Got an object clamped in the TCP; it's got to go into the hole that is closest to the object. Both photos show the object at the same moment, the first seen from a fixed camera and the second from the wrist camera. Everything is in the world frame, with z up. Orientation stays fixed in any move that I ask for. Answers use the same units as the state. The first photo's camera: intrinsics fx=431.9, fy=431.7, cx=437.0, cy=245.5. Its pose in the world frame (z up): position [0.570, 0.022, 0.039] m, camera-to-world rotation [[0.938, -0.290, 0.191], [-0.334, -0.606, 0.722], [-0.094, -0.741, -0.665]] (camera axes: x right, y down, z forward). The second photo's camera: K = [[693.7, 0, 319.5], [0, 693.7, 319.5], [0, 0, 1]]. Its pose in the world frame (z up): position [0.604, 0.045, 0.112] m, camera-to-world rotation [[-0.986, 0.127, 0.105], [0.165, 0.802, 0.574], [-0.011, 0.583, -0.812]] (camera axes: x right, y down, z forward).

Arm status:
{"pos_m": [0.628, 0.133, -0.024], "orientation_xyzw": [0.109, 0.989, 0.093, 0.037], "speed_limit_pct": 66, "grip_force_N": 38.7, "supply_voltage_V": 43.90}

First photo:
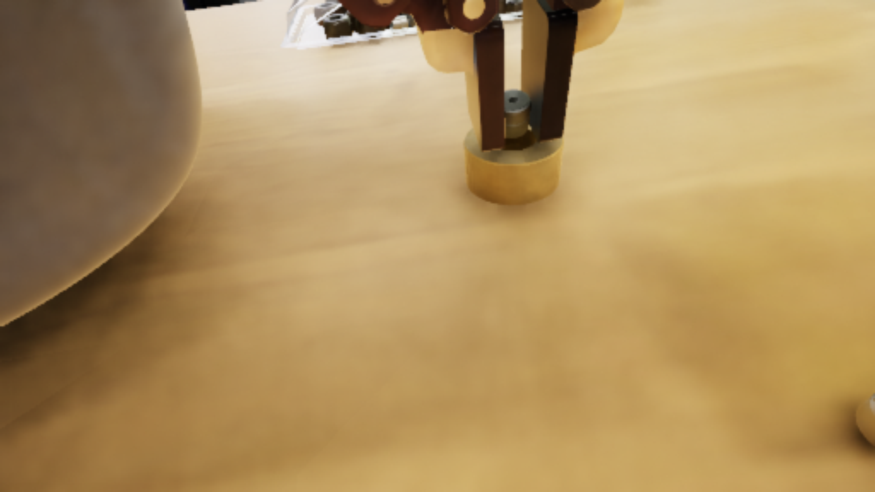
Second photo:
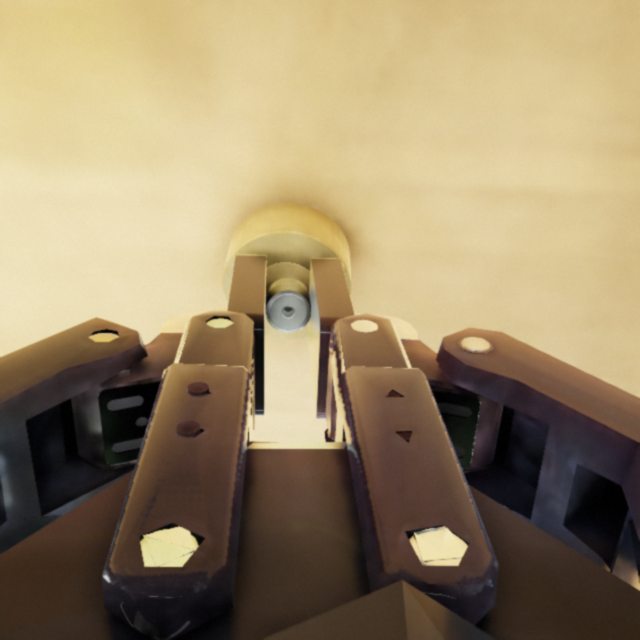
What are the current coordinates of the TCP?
[0.628, 0.133, -0.024]
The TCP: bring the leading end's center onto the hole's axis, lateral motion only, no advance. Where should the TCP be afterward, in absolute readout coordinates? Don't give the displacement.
[0.629, 0.133, -0.024]
